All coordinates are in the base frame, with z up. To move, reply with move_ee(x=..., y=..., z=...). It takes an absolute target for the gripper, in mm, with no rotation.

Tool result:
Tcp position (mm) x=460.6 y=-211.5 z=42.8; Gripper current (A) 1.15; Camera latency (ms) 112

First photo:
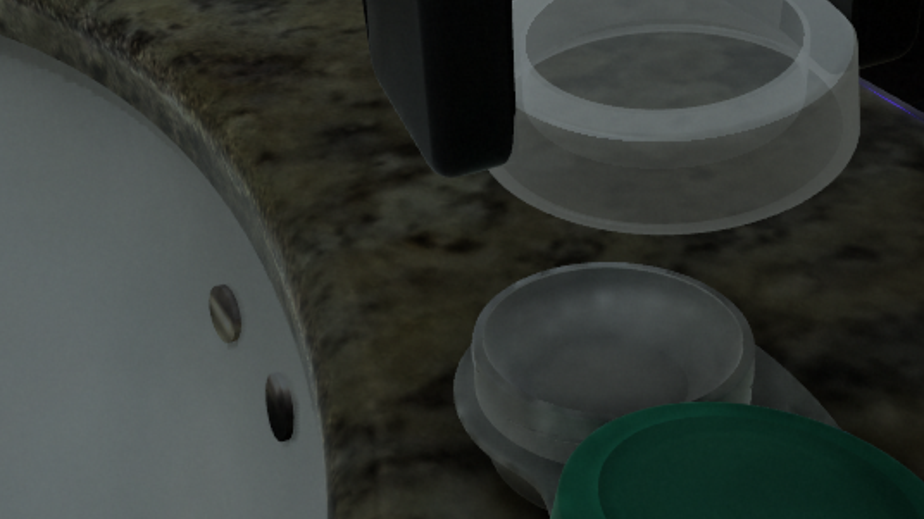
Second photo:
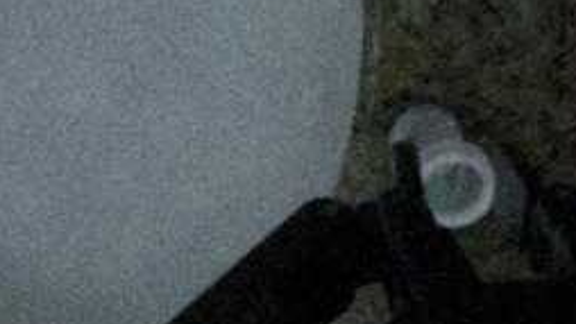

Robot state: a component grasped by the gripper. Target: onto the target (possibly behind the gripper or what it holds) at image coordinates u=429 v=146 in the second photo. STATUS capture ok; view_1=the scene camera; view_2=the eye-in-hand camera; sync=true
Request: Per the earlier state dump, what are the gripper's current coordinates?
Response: x=460.6 y=-211.5 z=42.8
